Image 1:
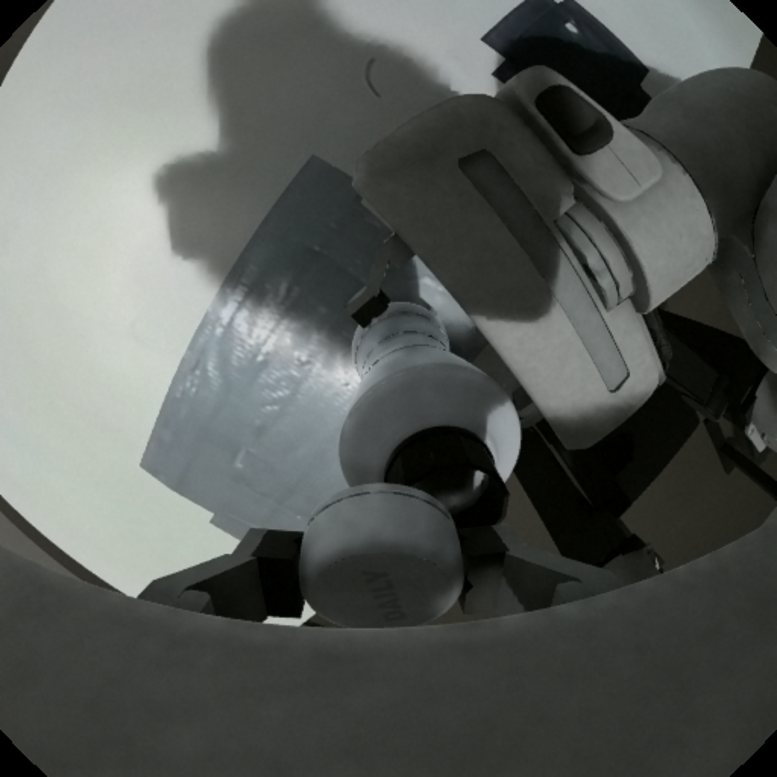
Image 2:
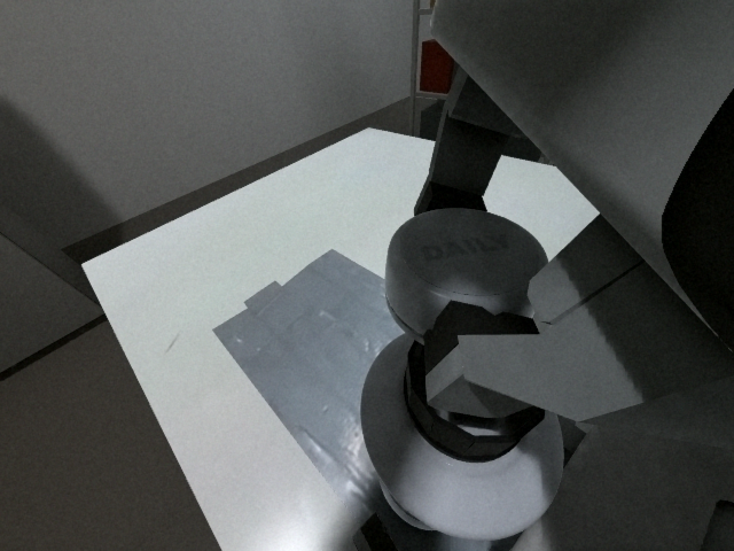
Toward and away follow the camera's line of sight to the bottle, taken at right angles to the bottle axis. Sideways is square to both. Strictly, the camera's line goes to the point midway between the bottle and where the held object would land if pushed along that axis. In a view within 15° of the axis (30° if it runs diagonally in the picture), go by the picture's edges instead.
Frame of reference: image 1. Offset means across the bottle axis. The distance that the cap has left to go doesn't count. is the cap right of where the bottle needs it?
no

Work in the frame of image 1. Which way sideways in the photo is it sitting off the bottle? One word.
left

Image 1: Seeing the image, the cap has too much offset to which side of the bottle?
The left
